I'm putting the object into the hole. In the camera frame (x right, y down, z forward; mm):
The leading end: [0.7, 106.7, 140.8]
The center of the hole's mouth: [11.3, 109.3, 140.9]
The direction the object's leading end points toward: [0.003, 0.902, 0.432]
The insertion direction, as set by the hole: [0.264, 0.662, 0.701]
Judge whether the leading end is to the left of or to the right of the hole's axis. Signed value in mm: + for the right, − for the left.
-9.8
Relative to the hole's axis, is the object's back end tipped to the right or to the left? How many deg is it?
right, 14°
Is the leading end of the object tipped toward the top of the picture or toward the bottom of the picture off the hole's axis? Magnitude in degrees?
down, 21°
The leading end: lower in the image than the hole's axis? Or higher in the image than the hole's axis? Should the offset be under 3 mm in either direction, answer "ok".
ok
